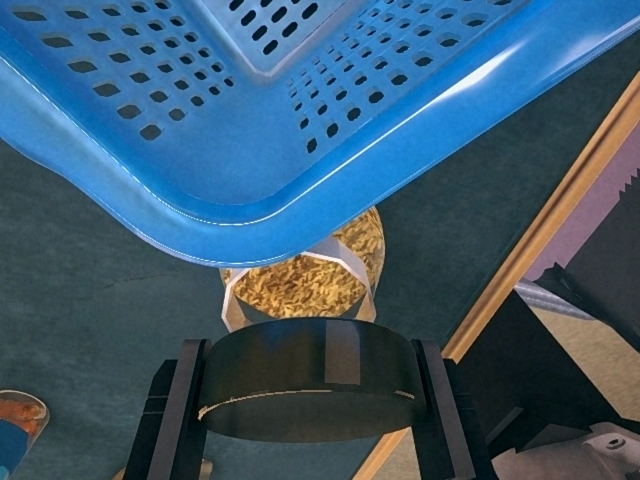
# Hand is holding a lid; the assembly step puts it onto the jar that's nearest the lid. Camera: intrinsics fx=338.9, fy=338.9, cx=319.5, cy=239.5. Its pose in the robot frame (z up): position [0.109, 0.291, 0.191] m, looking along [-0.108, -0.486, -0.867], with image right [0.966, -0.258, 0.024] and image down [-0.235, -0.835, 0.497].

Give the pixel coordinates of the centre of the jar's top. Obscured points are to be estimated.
(299, 316)
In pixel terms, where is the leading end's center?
(312, 361)
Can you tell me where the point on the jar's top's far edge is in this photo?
(299, 368)
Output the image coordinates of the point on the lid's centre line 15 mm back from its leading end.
(312, 413)
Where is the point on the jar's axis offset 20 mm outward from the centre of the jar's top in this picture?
(297, 358)
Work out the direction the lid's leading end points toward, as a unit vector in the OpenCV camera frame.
[-0.03, -0.77, 0.64]
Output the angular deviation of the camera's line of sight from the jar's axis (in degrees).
42°
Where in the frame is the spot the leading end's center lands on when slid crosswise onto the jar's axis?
(297, 362)
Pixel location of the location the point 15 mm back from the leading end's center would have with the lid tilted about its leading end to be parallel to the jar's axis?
(312, 405)
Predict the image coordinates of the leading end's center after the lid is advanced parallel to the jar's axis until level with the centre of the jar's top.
(311, 315)
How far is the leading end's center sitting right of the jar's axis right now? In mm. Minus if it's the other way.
4.6
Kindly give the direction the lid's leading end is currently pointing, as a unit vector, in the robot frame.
[0.08, 0.34, -0.94]
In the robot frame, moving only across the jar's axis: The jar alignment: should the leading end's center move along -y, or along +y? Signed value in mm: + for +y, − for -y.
0.8
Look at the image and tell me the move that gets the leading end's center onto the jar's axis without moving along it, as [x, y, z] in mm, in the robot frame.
[-4.6, 0.8, 0.0]
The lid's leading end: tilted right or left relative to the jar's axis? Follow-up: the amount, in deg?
Left, 1°
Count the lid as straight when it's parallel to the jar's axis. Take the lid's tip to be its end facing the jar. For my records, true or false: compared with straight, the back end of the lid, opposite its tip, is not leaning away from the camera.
False
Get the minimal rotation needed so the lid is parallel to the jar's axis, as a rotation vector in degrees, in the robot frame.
[-20, 5, 0]
